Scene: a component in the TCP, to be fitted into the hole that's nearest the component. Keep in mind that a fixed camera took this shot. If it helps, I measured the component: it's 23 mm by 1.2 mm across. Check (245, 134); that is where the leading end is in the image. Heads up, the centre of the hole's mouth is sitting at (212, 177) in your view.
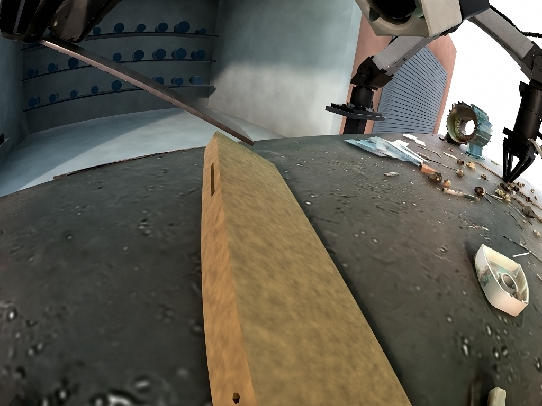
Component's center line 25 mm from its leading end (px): (166, 92)
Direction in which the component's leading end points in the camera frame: [0.79, 0.38, 0.48]
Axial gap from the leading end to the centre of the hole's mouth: 0.8 mm
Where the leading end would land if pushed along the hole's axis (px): (247, 136)
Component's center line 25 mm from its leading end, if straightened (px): (168, 90)
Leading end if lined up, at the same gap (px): (210, 176)
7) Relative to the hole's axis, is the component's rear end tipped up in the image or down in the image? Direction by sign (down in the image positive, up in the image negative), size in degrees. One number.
+2
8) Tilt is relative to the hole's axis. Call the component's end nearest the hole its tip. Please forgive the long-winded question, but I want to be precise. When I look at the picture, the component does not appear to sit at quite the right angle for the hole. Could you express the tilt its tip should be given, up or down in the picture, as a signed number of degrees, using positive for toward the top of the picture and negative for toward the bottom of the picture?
-2°
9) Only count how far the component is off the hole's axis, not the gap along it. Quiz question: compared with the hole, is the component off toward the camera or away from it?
Toward it
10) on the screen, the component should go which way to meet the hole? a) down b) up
a
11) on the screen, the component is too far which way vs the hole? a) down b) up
b
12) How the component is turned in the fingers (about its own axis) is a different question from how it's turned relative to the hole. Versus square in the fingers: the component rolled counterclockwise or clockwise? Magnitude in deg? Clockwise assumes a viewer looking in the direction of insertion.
5° counterclockwise
